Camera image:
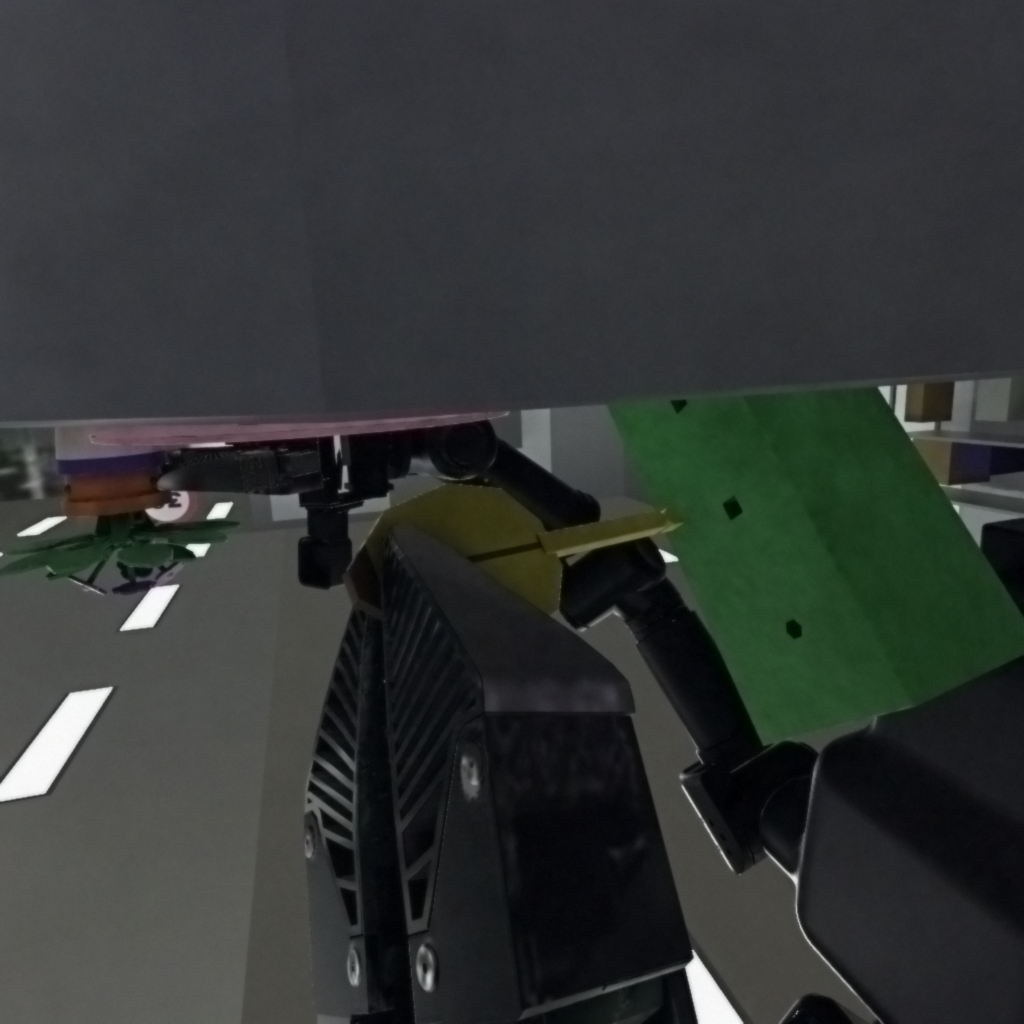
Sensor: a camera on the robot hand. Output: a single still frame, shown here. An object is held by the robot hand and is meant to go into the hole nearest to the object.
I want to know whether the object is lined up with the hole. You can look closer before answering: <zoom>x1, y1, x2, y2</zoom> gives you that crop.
<zoom>570, 430, 810, 670</zoom>
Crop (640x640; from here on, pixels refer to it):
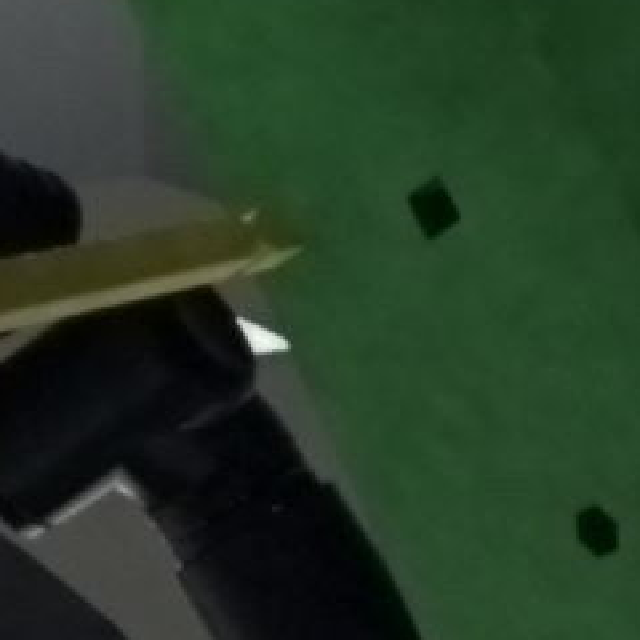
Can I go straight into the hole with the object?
No. Tilt the object's tail end 13 degrees farther from the camera, pivoting on its leading end. Then guide it straight in.
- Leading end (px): [277, 236]
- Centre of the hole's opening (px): [433, 207]
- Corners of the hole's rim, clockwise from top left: [405, 197], [437, 172], [461, 218], [428, 242]
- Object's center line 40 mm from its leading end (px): [17, 292]
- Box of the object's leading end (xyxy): [249, 203, 306, 269]
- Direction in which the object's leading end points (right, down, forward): [0.74, -0.12, 0.67]
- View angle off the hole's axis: 44 degrees
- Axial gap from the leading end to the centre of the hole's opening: 22 mm
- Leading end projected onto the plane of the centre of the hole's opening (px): [431, 206]
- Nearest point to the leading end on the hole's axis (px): [279, 238]
